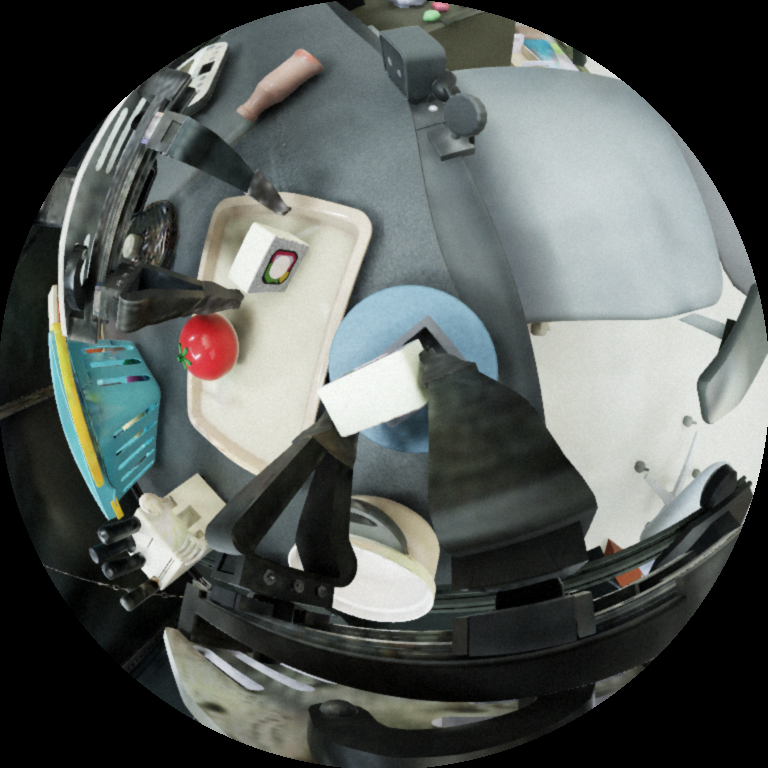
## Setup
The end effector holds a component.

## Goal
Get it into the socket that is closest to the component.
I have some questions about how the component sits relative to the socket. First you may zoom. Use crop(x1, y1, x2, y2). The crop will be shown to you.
crop(290, 220, 520, 450)
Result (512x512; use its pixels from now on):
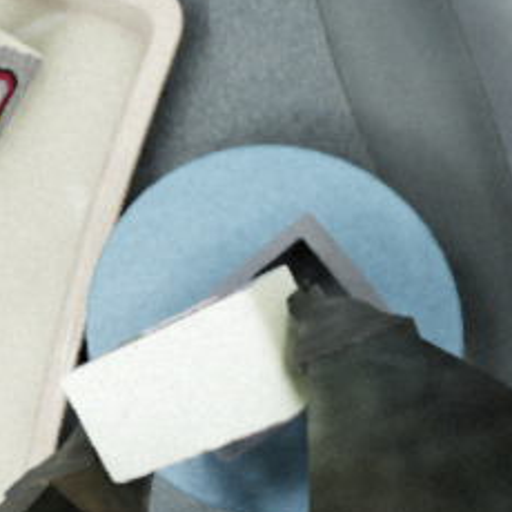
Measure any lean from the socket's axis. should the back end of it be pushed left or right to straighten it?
right
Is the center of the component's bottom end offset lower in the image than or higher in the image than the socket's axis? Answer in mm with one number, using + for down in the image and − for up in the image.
-1
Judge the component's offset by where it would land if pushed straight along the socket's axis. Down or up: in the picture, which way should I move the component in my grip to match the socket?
down
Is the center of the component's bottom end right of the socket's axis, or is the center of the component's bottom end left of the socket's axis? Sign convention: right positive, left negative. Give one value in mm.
-6
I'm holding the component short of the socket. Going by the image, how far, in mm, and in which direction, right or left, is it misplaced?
6 mm, left
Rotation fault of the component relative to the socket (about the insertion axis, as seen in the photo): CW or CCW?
CW
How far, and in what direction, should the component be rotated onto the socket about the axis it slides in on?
15 degrees counterclockwise
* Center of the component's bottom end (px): [230, 344]
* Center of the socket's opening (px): [264, 346]
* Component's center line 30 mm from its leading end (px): [180, 388]
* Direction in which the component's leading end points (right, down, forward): [0.30, -0.27, 0.91]
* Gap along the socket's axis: 6 mm
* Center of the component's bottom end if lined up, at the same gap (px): [258, 353]
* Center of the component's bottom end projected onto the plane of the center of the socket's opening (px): [237, 338]
